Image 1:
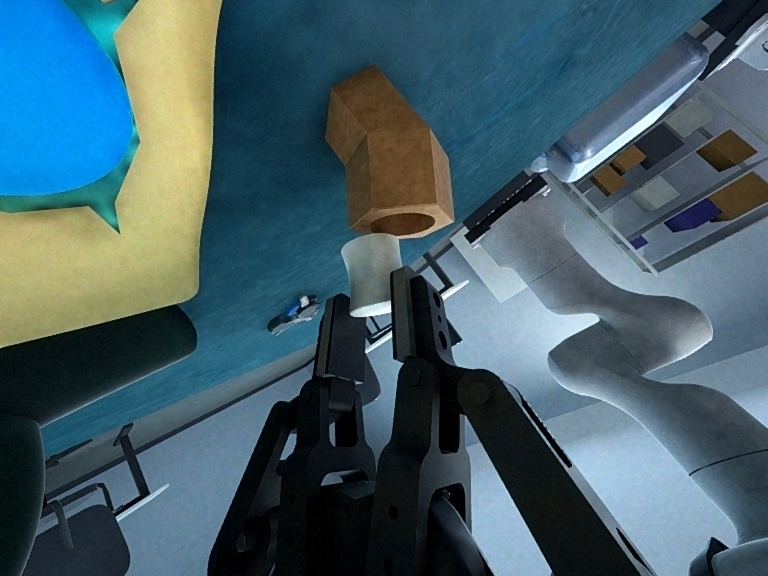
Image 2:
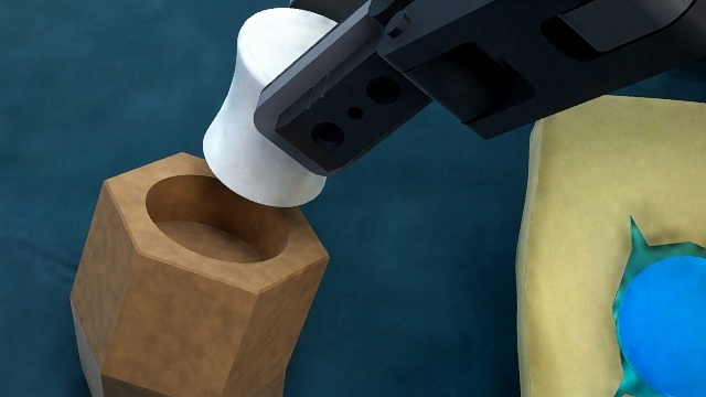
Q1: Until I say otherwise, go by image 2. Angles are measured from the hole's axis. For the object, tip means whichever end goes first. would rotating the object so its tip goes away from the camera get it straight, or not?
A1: no

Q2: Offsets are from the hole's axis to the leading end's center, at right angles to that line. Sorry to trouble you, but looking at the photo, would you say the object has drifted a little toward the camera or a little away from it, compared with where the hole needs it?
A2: away

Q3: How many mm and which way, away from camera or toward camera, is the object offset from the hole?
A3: 15.2 mm away from the camera.

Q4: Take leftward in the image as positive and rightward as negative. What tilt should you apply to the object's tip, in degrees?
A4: -4°

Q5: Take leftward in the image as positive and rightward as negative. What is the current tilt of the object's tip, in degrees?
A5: 4°

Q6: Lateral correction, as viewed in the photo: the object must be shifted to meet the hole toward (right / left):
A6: Left
